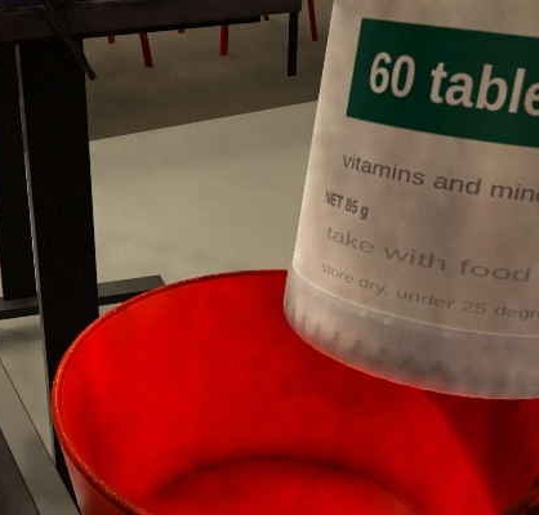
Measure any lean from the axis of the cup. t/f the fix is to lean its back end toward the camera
true
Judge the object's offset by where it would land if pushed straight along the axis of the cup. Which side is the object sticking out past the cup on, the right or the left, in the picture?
right
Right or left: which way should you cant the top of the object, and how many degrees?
Left, 6 degrees
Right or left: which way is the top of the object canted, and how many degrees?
Right, 6 degrees
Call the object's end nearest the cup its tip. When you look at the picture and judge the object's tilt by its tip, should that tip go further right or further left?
The tip should go further right.
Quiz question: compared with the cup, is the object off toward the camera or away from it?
Toward it
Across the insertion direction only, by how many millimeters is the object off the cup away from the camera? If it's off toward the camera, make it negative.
-2.0 mm
